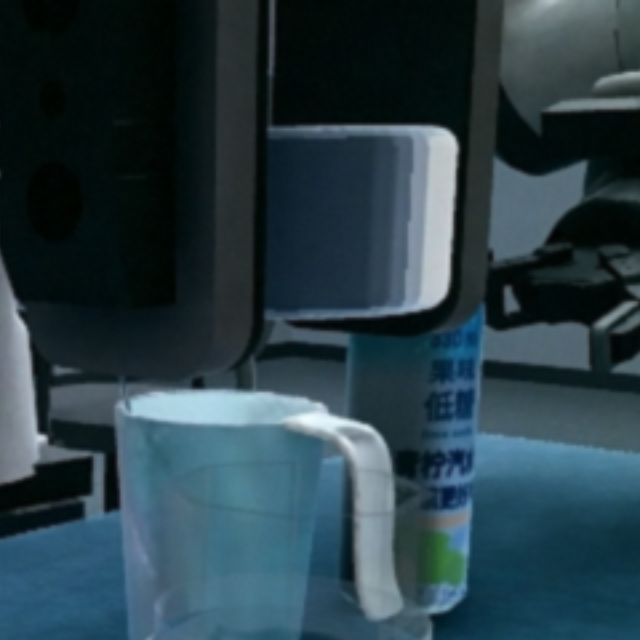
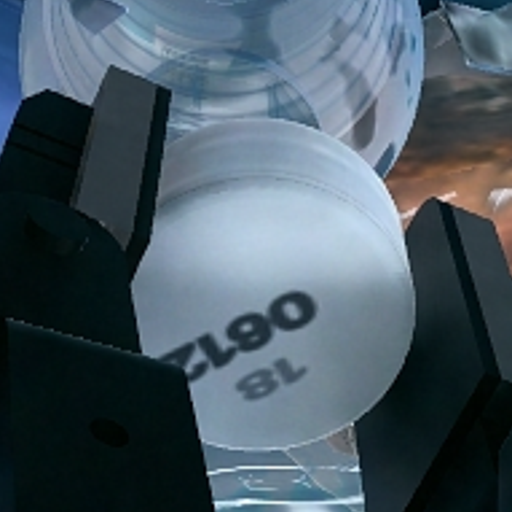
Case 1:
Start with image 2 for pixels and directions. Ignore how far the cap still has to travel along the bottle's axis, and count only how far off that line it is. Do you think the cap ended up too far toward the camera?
Yes
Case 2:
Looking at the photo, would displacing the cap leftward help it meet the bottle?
Yes
